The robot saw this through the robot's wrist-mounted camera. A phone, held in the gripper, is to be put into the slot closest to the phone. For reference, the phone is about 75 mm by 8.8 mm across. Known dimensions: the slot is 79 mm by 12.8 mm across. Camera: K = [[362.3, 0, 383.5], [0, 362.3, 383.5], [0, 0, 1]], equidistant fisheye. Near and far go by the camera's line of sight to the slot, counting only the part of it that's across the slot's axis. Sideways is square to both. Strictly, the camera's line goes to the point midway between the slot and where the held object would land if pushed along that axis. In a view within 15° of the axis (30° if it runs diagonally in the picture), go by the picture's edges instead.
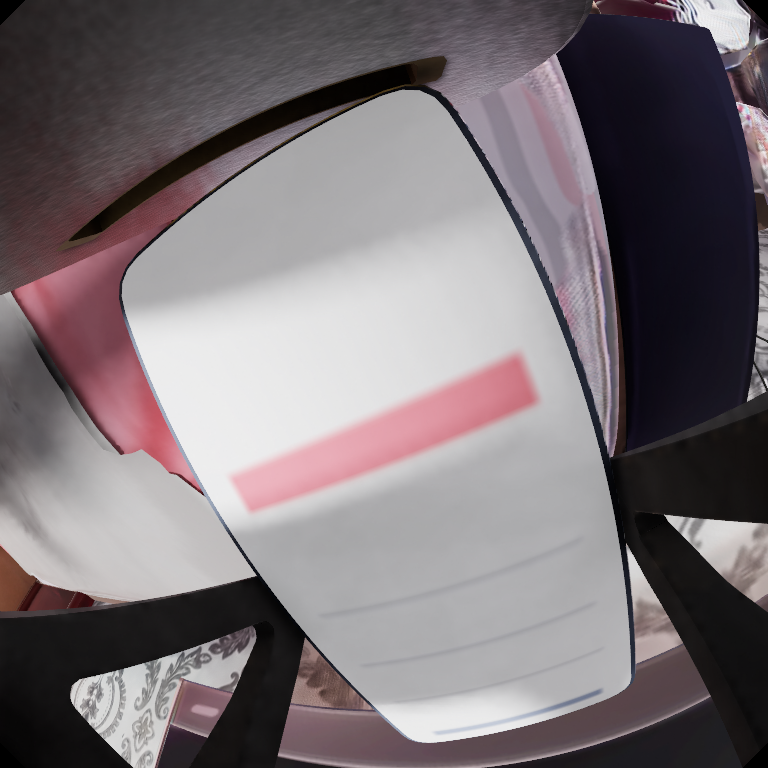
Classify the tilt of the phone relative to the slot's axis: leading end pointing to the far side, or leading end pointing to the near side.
Far side

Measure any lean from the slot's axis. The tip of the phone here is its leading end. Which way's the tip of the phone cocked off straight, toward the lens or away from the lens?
Away

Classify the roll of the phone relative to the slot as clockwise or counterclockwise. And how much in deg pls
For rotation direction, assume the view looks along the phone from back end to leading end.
Clockwise, 1°

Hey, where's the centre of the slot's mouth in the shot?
(209, 151)

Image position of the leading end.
(247, 174)

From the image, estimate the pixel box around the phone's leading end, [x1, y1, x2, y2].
[123, 79, 413, 268]

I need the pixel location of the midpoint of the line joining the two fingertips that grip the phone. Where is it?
(440, 557)

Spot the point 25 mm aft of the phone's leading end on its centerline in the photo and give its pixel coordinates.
(298, 287)

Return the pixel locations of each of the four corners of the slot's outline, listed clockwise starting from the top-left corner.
(64, 243), (418, 61), (415, 84), (101, 232)

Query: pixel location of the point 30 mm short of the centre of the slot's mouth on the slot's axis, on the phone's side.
(261, 291)

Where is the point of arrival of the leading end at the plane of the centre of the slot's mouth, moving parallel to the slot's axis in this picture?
(236, 140)

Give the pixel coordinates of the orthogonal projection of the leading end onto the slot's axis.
(221, 185)

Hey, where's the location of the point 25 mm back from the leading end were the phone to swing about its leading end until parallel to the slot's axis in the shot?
(291, 292)
